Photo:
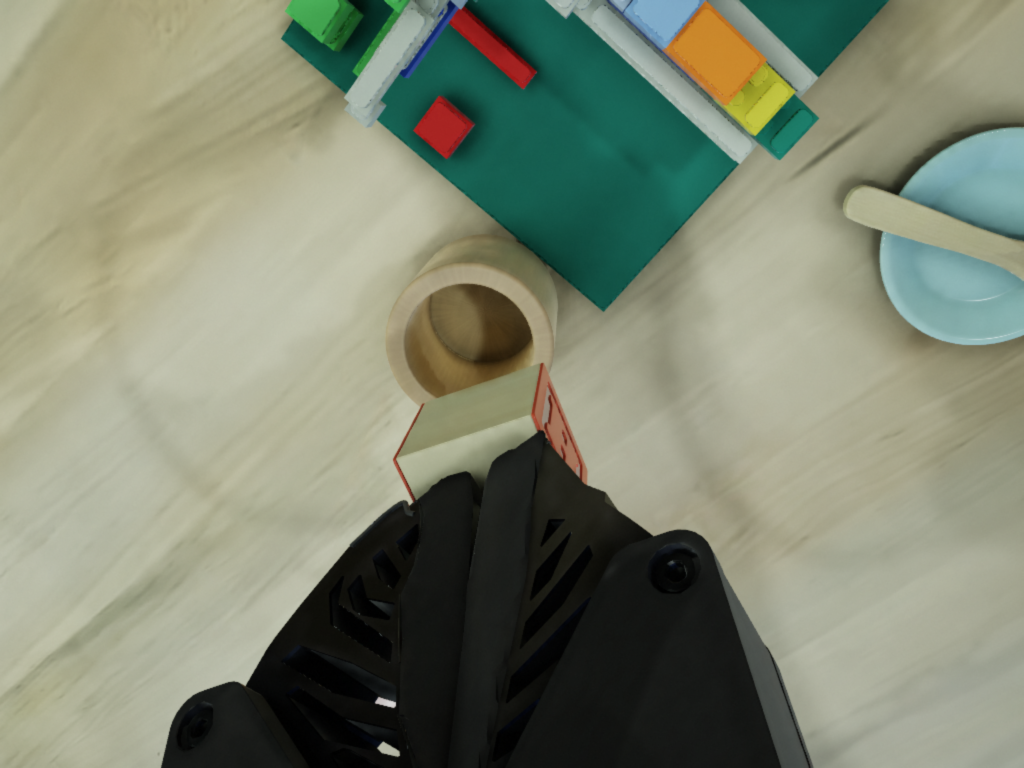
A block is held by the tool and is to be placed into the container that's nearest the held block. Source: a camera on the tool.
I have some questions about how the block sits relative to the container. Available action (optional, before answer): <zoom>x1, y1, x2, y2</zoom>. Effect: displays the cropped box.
<zoom>300, 150, 710, 560</zoom>
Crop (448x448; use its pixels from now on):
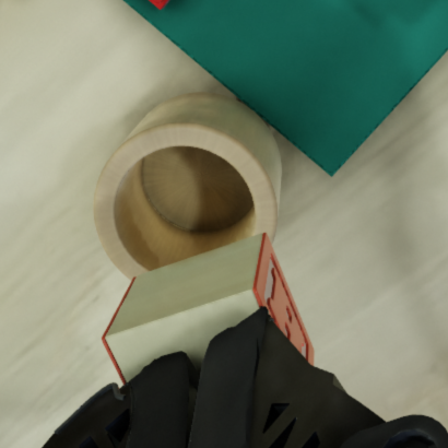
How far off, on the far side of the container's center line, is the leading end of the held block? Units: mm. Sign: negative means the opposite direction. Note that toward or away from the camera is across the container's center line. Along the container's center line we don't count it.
-11.9
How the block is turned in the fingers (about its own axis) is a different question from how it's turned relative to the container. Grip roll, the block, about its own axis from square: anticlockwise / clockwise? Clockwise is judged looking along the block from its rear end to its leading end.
clockwise
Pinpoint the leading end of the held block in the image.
(224, 313)
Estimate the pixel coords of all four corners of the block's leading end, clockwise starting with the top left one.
(133, 276), (266, 230), (314, 350), (186, 389)
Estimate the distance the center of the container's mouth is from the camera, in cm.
26.6 cm
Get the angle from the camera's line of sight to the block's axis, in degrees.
26
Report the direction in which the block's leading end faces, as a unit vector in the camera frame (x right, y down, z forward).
[0.10, -0.37, 0.92]
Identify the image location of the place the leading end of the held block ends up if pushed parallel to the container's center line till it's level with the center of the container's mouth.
(248, 197)
